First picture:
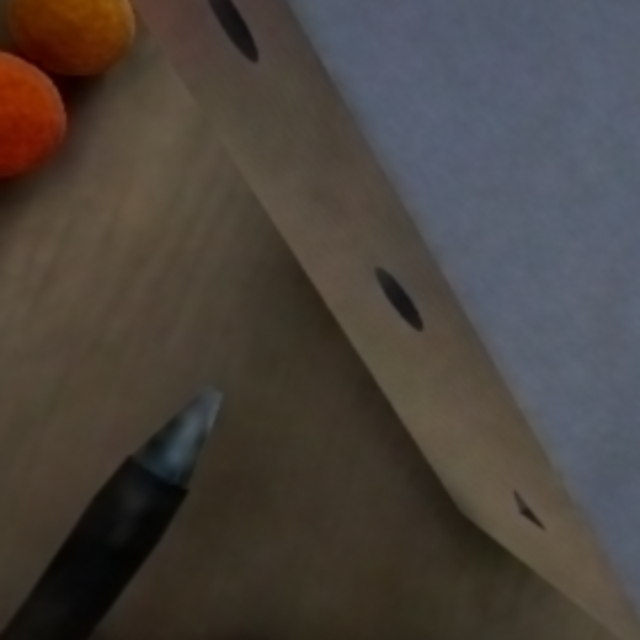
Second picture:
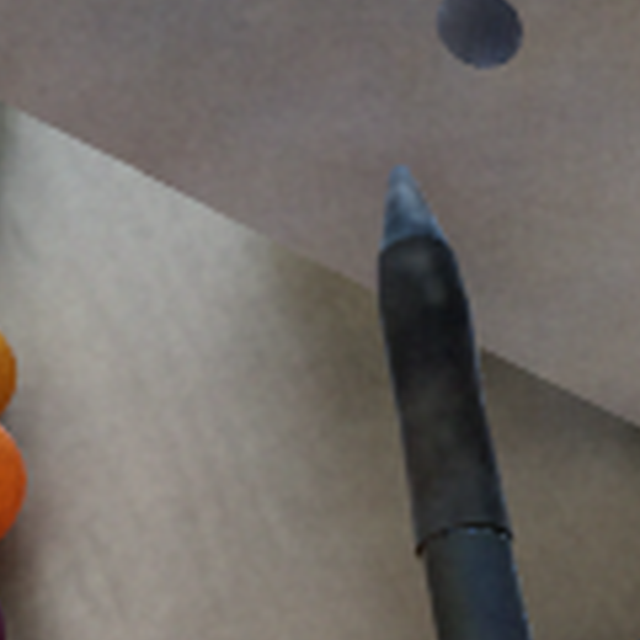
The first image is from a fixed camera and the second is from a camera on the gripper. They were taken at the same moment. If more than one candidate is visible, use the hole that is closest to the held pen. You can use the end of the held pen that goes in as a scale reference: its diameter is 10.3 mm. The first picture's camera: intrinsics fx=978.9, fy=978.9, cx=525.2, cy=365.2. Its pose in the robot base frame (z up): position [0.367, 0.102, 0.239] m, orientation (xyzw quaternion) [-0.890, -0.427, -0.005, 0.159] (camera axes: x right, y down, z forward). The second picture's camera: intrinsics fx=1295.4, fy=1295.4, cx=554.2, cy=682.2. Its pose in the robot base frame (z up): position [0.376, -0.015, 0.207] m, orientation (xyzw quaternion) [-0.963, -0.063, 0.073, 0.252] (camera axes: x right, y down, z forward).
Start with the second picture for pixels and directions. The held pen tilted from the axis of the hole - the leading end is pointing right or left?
left

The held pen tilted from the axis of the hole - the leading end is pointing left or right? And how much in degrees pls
22 deg left

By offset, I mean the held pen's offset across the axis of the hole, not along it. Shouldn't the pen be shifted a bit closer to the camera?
Yes

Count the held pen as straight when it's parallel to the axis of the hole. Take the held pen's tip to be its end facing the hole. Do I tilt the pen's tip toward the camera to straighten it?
No.

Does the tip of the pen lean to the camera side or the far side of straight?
It leans to the camera side, by 2°.

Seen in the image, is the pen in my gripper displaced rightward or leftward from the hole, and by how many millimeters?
Leftward, 4.1 mm
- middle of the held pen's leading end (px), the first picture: x=215, y=389
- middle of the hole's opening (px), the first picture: x=399, y=299
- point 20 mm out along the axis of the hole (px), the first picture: x=282, y=382
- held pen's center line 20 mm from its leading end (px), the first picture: x=129, y=518
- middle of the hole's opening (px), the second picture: x=479, y=28
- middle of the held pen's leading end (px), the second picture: x=399, y=171
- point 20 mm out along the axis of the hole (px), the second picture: x=448, y=132
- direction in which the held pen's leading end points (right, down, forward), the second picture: [-0.19, -0.92, 0.34]
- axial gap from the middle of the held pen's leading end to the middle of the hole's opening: 27.6 mm
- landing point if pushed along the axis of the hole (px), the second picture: x=445, y=25
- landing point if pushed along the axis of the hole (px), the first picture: x=380, y=275

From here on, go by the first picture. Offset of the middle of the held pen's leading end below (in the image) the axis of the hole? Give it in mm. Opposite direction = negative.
-4.3

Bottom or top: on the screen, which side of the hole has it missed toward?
top
